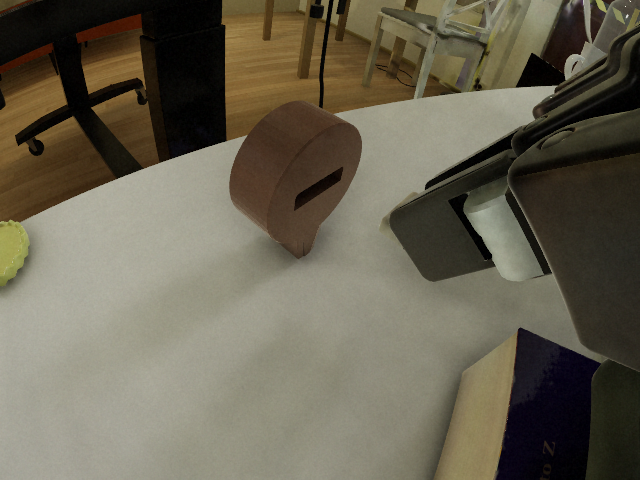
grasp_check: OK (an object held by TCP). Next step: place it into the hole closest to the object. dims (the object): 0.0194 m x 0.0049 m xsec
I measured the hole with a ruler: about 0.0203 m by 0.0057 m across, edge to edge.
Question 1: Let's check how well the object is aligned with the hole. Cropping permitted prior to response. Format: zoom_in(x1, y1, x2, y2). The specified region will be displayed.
zoom_in(220, 80, 430, 290)
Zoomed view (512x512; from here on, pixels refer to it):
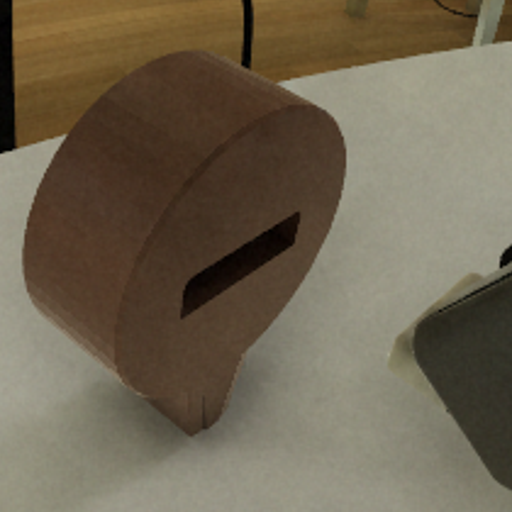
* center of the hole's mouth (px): (244, 261)
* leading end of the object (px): (429, 312)
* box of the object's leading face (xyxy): [382, 268, 469, 360]
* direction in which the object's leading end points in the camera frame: [-0.74, -0.57, 0.36]
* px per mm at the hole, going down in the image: 8.7

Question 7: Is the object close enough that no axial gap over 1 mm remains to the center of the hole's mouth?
no
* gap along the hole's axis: 18 mm
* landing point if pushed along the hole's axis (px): (313, 235)

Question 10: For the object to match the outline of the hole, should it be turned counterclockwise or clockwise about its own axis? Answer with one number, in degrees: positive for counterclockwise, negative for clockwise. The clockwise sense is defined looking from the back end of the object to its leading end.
-1

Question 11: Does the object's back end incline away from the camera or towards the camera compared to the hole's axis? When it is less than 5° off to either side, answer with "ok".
ok

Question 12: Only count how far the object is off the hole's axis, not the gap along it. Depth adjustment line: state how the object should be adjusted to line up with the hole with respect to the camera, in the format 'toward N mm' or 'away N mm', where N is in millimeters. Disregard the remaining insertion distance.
toward 13 mm

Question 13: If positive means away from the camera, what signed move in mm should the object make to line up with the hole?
-13 mm

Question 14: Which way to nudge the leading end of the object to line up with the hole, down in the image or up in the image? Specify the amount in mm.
7 mm down

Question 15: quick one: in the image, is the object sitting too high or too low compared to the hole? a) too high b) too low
a
